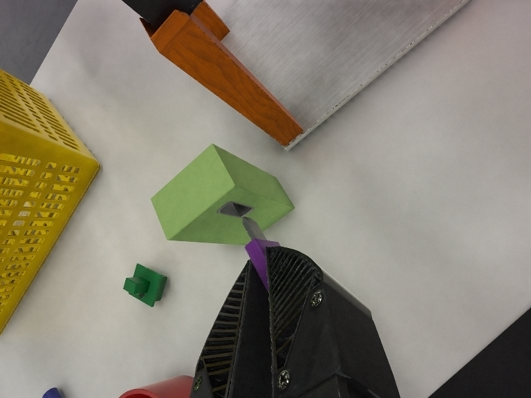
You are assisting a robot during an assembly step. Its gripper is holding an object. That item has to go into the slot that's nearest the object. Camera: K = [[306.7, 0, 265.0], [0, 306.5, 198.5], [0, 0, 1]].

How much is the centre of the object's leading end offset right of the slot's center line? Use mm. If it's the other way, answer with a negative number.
+3.1

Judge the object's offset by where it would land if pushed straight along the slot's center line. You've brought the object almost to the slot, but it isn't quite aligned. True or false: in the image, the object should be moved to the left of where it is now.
True

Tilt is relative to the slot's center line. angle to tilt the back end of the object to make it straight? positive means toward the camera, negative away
-5.8°

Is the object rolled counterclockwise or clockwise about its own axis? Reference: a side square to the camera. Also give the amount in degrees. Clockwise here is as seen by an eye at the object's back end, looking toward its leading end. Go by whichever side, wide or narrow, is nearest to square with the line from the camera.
26.1 degrees counterclockwise
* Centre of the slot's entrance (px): [236, 210]
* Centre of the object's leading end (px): [246, 217]
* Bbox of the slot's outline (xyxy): [218, 202, 252, 217]
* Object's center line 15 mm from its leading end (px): [258, 238]
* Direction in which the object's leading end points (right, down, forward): [-0.47, -0.74, 0.48]
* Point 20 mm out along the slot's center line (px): [251, 238]
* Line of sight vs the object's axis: 62.3 degrees
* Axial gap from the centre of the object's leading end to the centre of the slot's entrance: 8.9 mm
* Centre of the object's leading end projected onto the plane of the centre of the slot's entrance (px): [239, 205]
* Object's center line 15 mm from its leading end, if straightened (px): [258, 240]
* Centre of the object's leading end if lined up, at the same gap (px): [243, 222]
